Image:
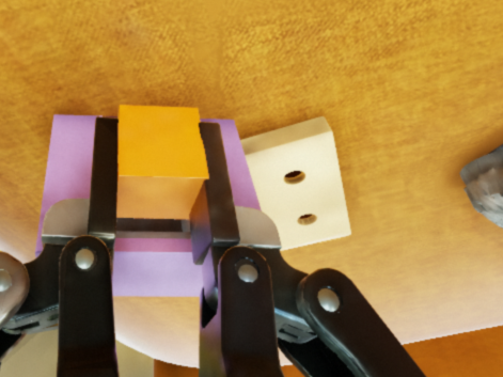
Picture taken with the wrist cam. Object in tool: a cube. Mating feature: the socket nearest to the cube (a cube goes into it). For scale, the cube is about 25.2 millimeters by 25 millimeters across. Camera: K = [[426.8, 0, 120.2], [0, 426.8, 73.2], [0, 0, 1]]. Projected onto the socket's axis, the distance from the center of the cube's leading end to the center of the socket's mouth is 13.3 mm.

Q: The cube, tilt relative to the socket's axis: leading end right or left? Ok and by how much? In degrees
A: Left, 1°
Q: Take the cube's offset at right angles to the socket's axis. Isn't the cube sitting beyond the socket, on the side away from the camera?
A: No
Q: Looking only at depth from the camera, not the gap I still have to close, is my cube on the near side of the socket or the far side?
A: It's on the near side.
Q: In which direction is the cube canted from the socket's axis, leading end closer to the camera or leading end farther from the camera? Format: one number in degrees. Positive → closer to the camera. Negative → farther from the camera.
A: -5
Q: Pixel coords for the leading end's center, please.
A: (151, 183)
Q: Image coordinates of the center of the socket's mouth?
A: (148, 195)
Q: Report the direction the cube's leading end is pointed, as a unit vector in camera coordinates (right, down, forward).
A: [-0.06, 0.69, 0.72]
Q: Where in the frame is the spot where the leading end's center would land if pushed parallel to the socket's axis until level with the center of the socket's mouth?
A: (147, 205)
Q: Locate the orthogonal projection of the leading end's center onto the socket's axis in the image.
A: (152, 172)
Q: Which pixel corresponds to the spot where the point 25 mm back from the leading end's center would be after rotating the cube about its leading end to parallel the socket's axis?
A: (160, 133)
